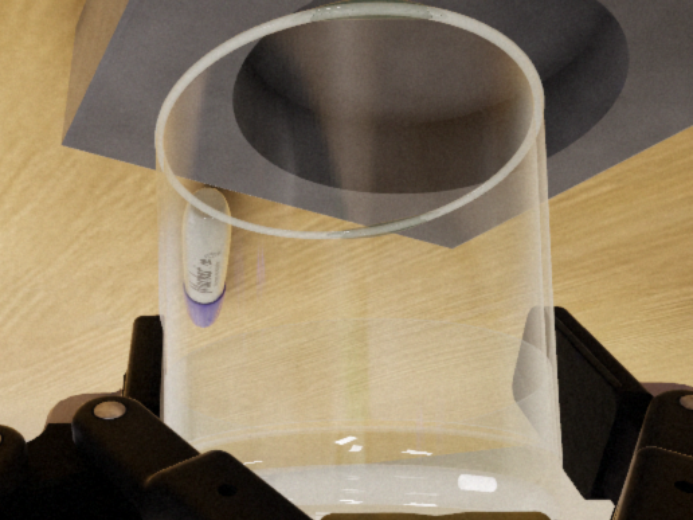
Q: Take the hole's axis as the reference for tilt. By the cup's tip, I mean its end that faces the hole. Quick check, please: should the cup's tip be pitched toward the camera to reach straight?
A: Yes
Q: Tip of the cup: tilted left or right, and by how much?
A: Left by 4°
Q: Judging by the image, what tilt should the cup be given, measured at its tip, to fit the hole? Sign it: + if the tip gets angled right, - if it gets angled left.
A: 4°
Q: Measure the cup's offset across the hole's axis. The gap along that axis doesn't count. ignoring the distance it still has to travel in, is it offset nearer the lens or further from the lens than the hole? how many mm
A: nearer the lens, 10 mm
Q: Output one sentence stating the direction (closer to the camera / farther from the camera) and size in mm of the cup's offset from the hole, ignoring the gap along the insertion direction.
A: The cup is 10 mm closer to the camera.
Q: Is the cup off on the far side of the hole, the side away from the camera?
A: No
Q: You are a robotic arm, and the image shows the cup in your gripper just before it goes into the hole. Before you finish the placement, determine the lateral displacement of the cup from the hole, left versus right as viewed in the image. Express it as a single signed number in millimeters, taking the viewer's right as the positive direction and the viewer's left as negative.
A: -17 mm
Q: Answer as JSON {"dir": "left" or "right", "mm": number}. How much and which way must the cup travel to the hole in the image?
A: {"dir": "right", "mm": 17}
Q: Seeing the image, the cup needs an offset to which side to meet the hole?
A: The right
